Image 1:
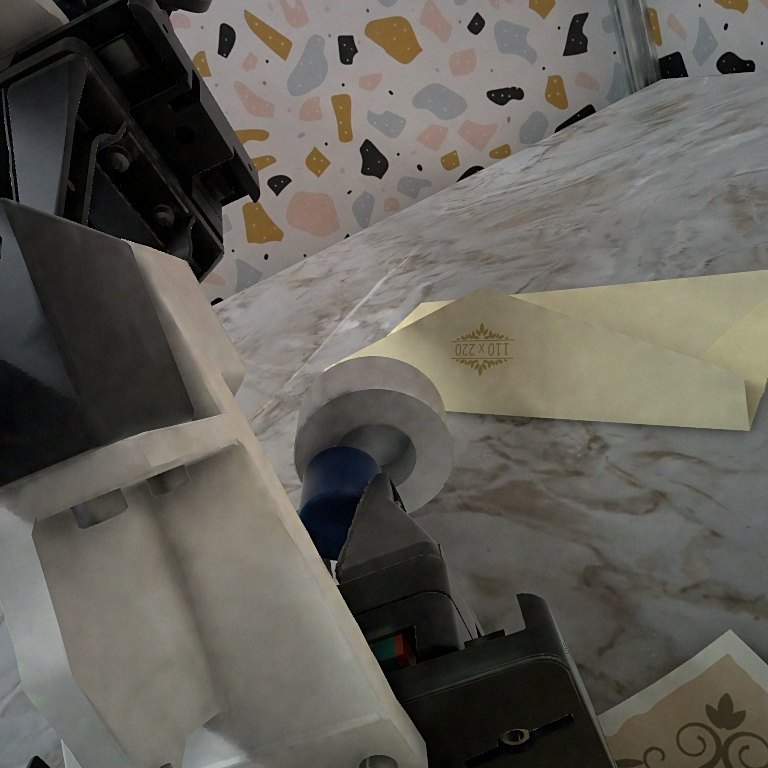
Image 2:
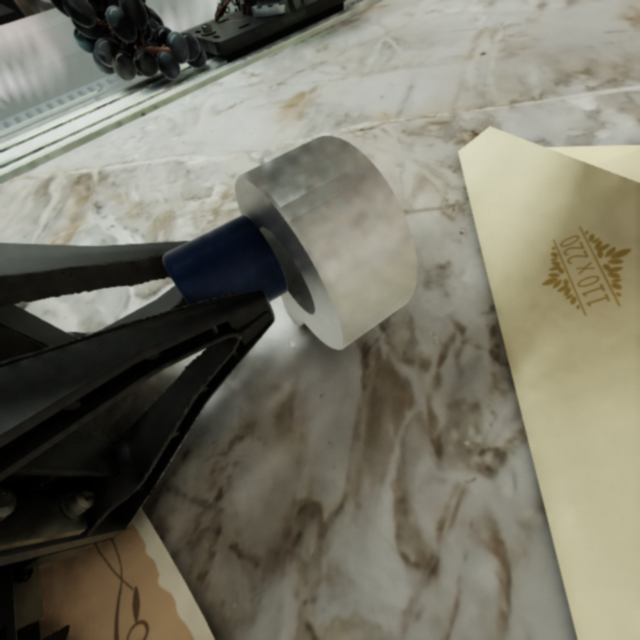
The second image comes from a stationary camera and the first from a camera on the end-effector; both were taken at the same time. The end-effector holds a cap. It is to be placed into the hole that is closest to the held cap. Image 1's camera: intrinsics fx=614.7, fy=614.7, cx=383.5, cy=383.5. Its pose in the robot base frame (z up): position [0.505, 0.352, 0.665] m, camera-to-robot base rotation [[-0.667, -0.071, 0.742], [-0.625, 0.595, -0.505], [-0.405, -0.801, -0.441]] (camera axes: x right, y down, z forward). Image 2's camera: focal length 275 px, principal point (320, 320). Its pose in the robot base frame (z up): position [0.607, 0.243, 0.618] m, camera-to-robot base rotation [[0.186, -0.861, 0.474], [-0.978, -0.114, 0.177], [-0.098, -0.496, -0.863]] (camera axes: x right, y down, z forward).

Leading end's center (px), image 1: (343, 479)
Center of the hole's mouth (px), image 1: (374, 458)
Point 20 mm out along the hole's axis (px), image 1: (376, 497)
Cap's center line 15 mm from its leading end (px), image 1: (341, 507)
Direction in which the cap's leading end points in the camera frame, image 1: [-0.04, -0.44, 0.90]
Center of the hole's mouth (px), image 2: (286, 273)
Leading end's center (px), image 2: (264, 255)
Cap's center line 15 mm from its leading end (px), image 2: (221, 279)
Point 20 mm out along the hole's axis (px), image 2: (223, 311)
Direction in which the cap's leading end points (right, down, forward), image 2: [0.81, -0.53, 0.24]
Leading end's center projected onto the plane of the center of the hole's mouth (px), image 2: (267, 254)
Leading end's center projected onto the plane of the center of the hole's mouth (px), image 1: (343, 477)
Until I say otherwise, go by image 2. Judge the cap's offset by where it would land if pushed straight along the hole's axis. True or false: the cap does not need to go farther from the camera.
True
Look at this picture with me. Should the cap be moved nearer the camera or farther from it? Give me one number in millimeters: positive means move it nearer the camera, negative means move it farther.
+10.2 mm
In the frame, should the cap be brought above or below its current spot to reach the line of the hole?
Below
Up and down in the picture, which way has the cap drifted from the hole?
Up
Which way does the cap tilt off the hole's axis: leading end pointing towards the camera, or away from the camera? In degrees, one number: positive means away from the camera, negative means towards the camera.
1
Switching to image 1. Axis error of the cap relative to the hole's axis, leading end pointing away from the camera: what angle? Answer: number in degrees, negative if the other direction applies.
2
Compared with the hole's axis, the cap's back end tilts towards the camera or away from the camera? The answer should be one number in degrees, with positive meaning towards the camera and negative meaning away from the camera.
2
